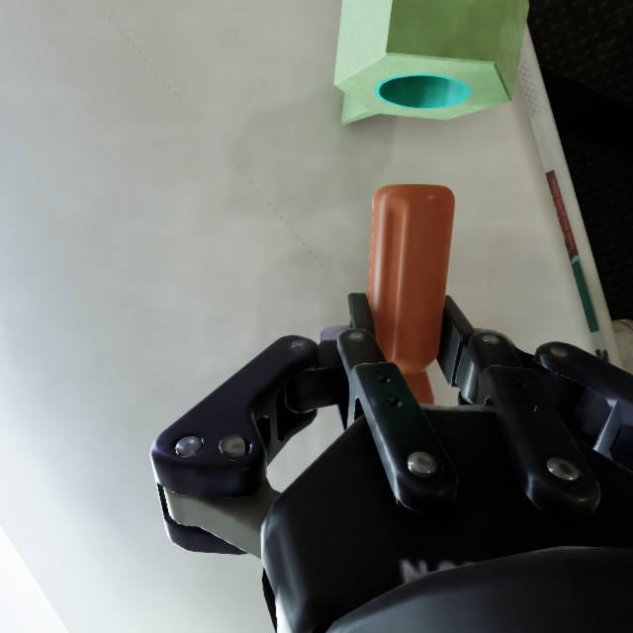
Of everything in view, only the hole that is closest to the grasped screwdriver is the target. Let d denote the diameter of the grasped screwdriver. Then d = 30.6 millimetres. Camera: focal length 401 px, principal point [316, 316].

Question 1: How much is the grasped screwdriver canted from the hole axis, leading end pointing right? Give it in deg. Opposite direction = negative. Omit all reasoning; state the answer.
-4.0

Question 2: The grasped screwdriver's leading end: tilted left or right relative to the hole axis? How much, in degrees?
4.0° left

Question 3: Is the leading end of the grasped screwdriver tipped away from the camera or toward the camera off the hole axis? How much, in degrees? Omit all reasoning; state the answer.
3.2° toward

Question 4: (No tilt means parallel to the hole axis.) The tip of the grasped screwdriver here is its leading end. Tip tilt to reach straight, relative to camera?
3.2° away from the camera.

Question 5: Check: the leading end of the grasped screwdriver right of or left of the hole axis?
Right

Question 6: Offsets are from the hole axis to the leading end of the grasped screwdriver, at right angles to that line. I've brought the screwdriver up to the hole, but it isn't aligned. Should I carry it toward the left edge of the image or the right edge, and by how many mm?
The left edge, 2 mm

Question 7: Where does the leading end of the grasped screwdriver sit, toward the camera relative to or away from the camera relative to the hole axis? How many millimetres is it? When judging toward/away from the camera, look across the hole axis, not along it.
5 mm toward

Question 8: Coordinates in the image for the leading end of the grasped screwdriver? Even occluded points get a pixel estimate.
[413, 186]

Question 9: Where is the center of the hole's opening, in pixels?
[421, 93]

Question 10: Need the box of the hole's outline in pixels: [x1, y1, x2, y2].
[379, 75, 467, 108]

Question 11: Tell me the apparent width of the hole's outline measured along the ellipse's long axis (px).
88

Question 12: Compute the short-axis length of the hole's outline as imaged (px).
32

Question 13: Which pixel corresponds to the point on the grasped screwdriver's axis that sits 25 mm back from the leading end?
[408, 254]

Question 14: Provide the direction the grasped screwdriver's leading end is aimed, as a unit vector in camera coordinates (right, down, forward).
[0.03, -0.97, -0.23]

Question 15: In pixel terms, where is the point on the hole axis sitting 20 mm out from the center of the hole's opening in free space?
[413, 150]

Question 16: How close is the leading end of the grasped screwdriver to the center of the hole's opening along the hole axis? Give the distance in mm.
34 mm

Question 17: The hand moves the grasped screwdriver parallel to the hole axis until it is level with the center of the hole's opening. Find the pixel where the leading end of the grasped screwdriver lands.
[428, 88]

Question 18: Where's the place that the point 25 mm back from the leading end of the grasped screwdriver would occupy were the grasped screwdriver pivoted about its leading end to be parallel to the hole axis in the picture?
[403, 253]
